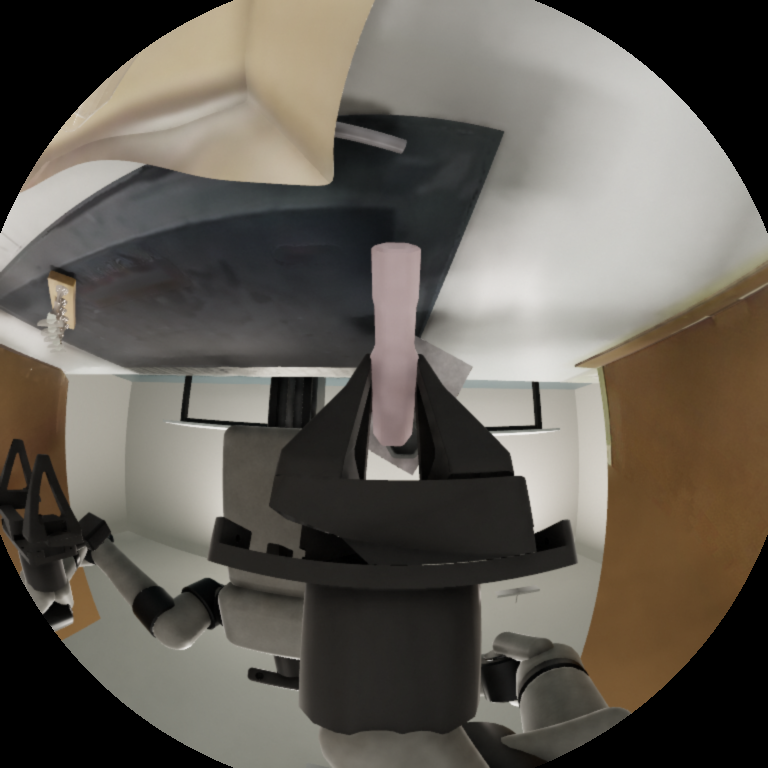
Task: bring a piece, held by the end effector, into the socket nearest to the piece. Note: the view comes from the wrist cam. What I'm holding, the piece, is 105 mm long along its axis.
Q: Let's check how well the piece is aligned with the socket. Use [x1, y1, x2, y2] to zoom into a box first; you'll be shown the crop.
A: [240, 320, 520, 600]
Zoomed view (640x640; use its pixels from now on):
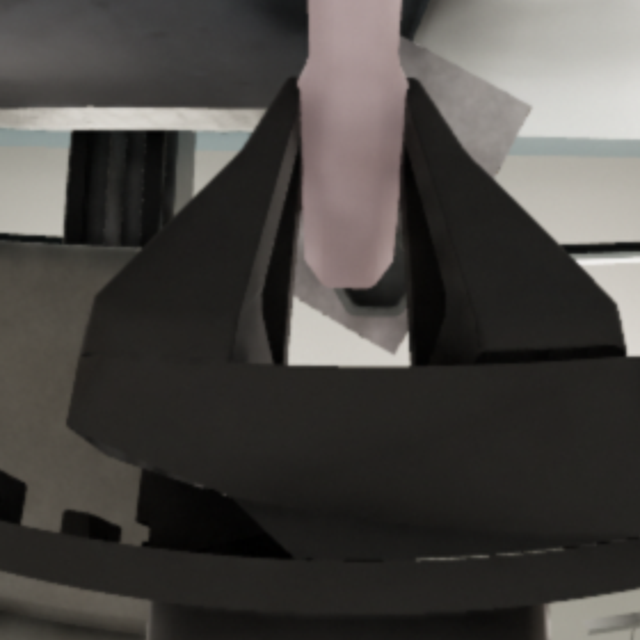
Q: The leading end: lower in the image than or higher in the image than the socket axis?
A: higher
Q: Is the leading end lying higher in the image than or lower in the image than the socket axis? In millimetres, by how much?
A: higher, 1.7 mm
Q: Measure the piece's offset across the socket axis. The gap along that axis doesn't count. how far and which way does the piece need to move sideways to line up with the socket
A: 6.1 mm right
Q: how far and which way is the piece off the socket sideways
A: 6.1 mm left
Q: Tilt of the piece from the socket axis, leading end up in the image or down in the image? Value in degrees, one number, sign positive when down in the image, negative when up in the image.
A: 39.6
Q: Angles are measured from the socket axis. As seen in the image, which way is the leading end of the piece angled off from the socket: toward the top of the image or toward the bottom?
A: bottom
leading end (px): (348, 261)
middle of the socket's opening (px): (375, 272)
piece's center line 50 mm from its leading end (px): (352, 97)
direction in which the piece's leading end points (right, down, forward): [0.00, 0.79, 0.61]
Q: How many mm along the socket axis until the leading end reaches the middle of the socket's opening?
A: Hard to tell from nearly end-on: about 33 to 55 mm. A look from the side would help.
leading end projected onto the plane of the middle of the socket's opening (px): (356, 266)
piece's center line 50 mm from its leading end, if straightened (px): (333, 249)
